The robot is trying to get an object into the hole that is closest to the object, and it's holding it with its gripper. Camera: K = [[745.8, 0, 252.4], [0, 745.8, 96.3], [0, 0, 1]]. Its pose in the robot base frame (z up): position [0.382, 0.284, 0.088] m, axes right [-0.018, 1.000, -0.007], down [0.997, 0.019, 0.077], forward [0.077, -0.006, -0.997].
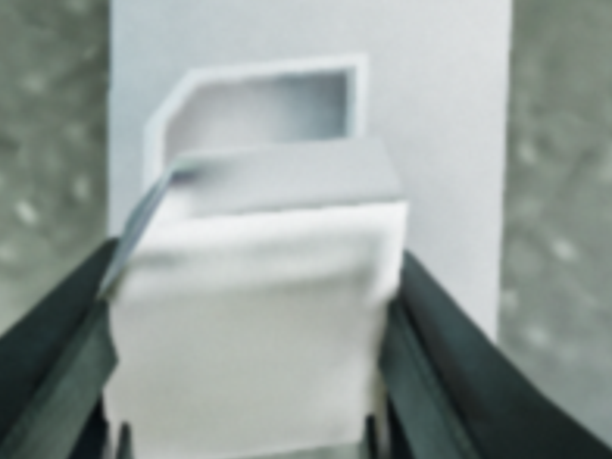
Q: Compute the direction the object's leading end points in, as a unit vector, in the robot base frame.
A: [-0.22, 0.01, -0.98]
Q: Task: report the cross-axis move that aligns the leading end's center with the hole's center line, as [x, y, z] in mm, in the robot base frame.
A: [-5.7, 0.1, 0.0]
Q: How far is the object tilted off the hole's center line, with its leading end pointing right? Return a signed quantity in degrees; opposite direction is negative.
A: 1
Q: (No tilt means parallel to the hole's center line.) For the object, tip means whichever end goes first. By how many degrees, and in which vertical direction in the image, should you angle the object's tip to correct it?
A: 12° down
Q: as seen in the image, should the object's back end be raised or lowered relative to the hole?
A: it should be raised.
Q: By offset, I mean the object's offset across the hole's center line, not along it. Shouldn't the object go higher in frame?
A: Yes
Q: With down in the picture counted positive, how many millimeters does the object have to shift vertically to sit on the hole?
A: -5.7 mm
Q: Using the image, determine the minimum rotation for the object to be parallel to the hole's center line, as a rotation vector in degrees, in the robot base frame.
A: [0, -12, 0]
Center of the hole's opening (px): (252, 183)
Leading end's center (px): (249, 270)
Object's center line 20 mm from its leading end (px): (245, 362)
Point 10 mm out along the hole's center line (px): (251, 195)
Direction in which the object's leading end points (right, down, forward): [0.02, -0.29, 0.96]
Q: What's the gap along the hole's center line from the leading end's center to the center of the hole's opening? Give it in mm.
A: Unclear from nearly end-on: probably 29 to 44 mm. A look from the side would help.
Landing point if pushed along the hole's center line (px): (251, 214)
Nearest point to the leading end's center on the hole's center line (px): (250, 229)
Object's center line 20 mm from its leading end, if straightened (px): (247, 326)
